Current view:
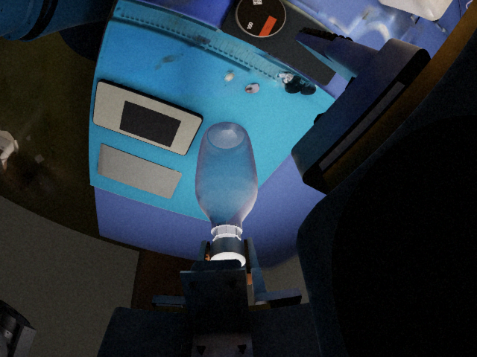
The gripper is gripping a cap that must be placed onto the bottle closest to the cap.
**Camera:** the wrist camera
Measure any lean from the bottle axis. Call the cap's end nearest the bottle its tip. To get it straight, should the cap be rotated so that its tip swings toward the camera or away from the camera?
Toward the camera

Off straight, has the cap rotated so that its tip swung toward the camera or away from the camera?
Away from the camera

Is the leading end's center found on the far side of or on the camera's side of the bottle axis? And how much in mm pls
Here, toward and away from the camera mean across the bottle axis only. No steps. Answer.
3.4 mm to the far side

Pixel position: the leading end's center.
(227, 246)

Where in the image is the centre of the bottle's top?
(226, 240)

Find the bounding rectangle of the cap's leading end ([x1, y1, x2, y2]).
[210, 236, 244, 256]

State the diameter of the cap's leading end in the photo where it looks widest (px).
35

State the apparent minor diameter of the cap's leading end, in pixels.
20

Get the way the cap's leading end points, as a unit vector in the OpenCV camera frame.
[-0.05, -0.56, 0.82]

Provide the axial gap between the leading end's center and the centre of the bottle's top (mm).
5.0

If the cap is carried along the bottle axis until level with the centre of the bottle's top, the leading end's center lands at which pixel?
(227, 241)

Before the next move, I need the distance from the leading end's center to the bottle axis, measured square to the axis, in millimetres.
3.4
